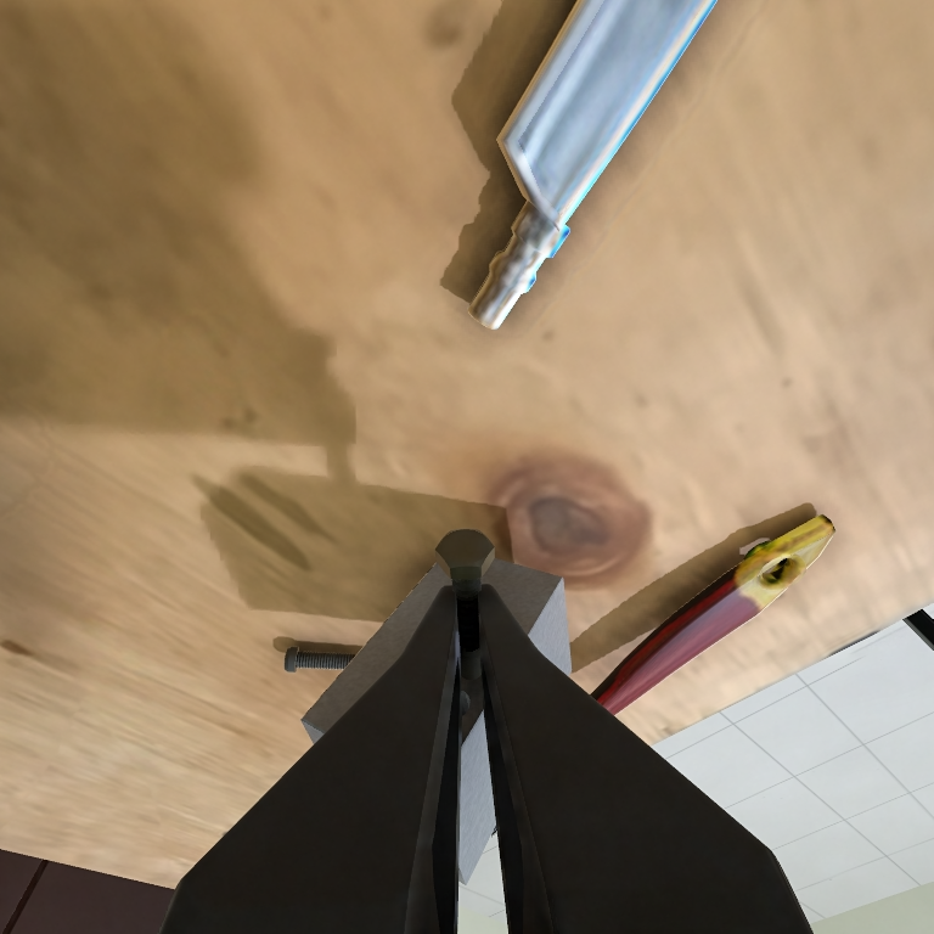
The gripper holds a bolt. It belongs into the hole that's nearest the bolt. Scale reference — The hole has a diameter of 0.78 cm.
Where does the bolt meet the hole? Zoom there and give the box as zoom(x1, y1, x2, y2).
zoom(390, 560, 590, 760)
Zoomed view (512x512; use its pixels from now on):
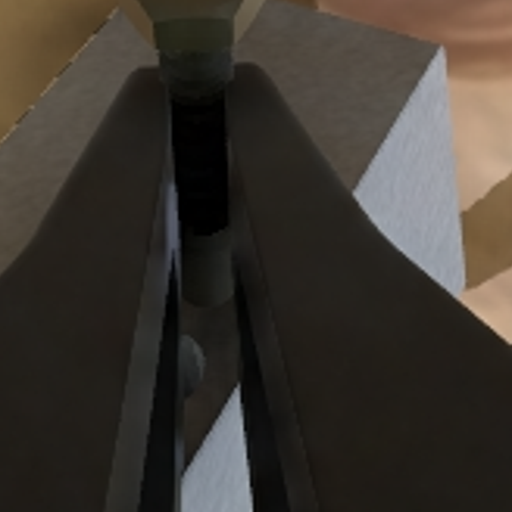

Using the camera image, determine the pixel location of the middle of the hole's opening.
(160, 369)

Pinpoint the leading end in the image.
(207, 281)

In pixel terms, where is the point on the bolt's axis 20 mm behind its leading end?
(199, 144)

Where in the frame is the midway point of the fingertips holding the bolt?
(199, 120)

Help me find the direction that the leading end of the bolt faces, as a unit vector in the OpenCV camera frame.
[0.03, 0.80, 0.60]

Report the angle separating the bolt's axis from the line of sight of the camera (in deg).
33

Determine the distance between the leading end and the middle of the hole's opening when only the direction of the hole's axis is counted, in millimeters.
2.6

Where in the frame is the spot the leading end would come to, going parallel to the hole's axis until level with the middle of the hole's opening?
(211, 299)

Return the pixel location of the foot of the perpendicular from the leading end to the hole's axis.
(155, 351)

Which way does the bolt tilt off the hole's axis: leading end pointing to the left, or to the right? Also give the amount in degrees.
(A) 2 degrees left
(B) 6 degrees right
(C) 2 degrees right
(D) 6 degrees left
D

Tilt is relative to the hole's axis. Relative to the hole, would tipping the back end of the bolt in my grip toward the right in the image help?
No

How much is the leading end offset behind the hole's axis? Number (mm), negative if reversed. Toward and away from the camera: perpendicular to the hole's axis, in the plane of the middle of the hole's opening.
5.5

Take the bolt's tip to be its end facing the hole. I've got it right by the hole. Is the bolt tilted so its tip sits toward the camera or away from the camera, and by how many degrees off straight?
Tip away from the camera, 7°

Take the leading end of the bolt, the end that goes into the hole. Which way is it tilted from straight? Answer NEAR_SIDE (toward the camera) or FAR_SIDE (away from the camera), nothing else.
FAR_SIDE

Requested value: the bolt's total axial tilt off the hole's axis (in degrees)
9
